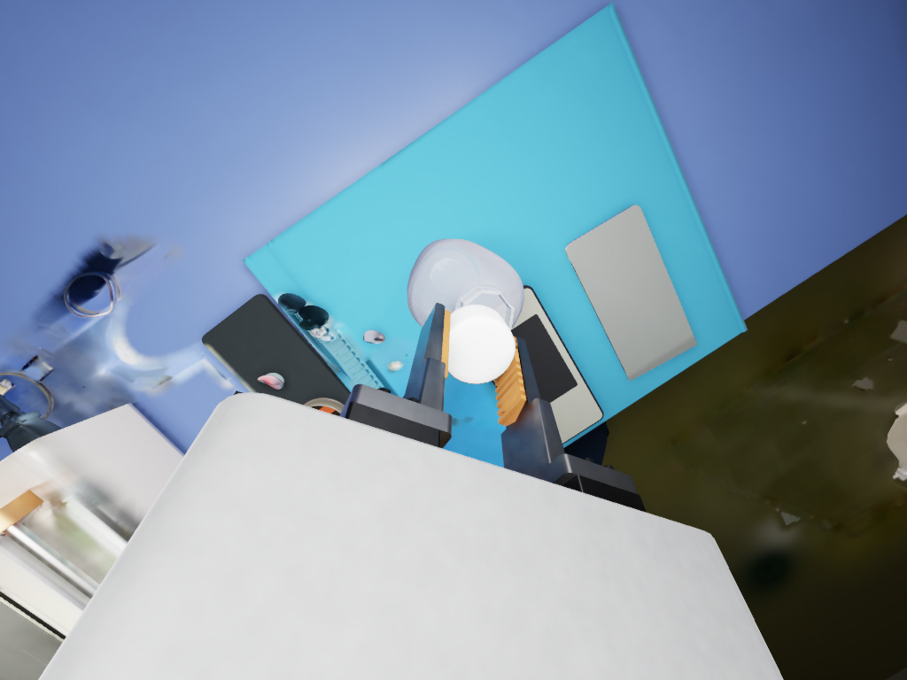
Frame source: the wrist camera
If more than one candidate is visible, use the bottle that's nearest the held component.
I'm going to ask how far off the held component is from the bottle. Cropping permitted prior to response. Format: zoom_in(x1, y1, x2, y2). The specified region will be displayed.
zoom_in(390, 240, 550, 400)
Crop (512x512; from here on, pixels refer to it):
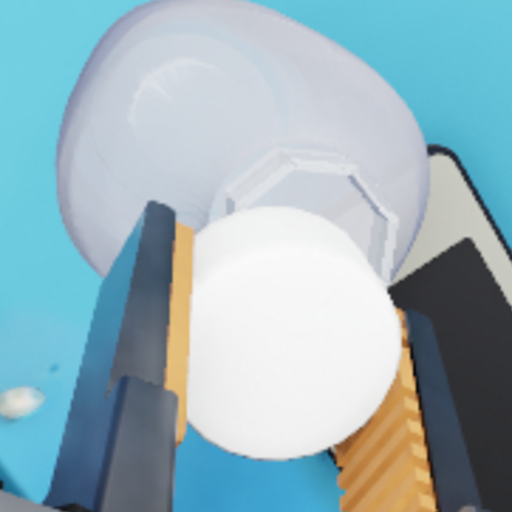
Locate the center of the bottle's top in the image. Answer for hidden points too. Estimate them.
(313,245)
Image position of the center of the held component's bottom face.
(265,308)
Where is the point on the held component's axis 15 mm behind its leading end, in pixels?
(284,357)
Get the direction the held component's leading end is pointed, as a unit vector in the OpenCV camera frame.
[-0.11, -0.41, 0.90]
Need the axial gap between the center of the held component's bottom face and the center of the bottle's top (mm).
3.9 mm
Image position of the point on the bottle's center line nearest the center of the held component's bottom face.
(319,250)
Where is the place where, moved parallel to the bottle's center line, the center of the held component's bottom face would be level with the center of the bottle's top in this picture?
(260,301)
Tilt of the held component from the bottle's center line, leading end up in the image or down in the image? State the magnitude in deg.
up, 9.6 degrees
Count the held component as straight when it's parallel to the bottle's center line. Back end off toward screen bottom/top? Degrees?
Toward screen bottom, 9.6°
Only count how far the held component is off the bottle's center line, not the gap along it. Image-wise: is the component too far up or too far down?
Too far down
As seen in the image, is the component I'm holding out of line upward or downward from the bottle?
downward
